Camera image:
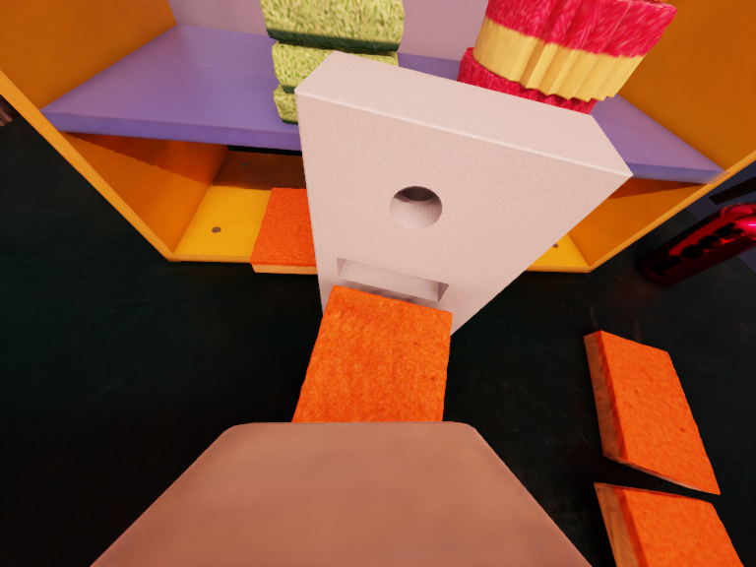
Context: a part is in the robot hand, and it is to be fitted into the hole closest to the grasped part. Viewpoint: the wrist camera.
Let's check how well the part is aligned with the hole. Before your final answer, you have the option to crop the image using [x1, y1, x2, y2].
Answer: [240, 240, 520, 520]
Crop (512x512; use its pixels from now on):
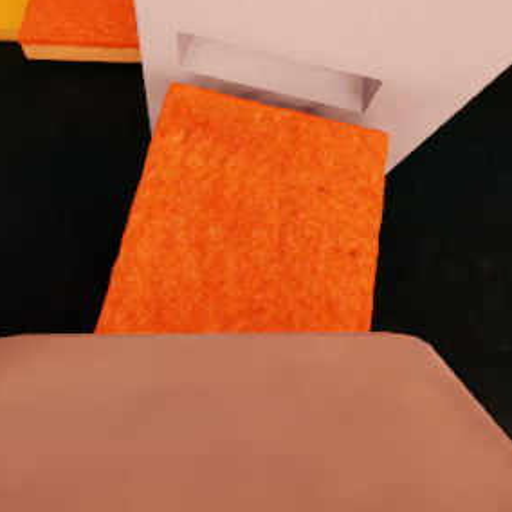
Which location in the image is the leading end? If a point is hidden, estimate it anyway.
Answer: (278, 113)
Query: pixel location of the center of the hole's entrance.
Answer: (276, 74)
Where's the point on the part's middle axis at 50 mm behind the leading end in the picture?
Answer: (243, 281)
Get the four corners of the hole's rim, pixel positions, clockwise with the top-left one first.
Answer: (177, 30), (387, 81), (362, 113), (177, 68)
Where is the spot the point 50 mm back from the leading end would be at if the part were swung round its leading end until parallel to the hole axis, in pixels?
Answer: (247, 280)
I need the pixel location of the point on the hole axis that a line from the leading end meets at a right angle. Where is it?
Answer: (268, 114)
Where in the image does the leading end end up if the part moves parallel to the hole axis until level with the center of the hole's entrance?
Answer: (285, 73)
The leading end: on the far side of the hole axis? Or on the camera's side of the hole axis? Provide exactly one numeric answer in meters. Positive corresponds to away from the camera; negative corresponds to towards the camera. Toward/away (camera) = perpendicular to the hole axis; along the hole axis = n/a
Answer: -0.002
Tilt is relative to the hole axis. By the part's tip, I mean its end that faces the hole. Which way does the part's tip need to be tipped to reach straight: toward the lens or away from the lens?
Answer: Away from the lens, by 12.0°.
